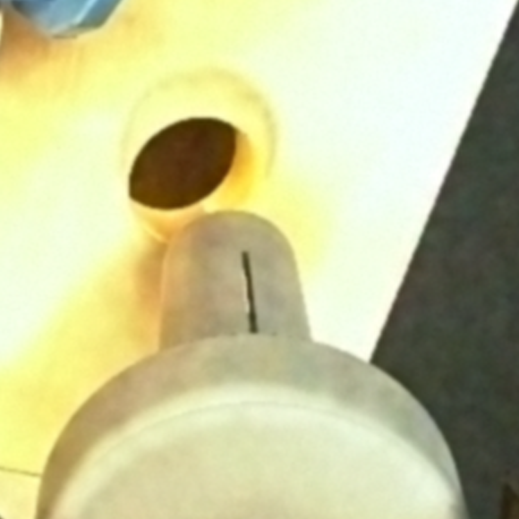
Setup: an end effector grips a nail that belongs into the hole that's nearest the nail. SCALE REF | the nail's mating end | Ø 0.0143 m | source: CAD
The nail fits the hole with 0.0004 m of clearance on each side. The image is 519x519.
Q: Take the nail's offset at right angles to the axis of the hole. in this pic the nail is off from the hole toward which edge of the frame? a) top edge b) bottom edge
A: b
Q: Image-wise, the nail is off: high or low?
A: Low
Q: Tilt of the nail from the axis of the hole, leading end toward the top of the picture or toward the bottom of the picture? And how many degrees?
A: Up, 1 deg
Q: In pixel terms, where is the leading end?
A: (229, 269)
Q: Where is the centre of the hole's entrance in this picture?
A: (196, 183)
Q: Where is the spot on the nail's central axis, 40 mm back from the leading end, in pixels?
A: (245, 482)
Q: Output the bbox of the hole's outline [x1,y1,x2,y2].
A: [128, 117, 263, 247]
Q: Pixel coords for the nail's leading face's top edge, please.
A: (230, 207)
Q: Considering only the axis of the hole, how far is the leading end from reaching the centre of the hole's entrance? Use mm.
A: 12.5 mm
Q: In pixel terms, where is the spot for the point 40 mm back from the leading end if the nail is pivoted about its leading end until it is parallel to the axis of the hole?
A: (358, 467)
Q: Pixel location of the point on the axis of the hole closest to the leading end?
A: (225, 225)
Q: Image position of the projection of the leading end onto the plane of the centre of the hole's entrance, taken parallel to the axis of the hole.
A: (200, 225)
